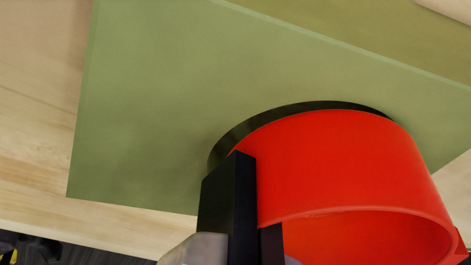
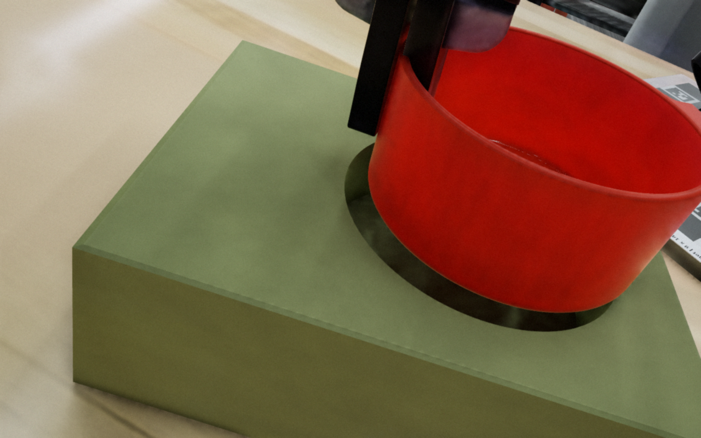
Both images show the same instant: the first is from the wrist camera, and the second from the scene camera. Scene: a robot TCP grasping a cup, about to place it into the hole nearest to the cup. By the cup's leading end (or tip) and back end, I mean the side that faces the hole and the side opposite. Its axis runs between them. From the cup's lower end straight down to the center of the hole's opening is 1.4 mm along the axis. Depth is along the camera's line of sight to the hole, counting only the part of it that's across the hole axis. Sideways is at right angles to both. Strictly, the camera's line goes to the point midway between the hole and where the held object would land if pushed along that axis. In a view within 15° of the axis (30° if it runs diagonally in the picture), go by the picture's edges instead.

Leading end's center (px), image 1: (315, 169)
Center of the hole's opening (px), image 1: (303, 167)
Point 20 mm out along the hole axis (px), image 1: (312, 216)
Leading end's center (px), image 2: (497, 212)
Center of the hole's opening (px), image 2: (482, 217)
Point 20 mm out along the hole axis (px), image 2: (516, 154)
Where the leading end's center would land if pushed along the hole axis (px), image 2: (495, 216)
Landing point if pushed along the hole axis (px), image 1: (314, 166)

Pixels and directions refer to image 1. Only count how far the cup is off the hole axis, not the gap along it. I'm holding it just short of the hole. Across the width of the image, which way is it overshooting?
To the right.

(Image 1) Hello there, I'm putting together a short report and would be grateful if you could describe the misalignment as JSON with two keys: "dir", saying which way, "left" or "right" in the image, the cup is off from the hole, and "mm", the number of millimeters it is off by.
{"dir": "right", "mm": 4.1}

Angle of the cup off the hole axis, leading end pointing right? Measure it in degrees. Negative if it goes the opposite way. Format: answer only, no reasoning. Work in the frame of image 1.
1

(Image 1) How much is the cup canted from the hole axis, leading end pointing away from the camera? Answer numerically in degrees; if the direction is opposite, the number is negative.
1

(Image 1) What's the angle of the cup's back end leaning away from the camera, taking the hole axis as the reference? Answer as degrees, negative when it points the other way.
-1
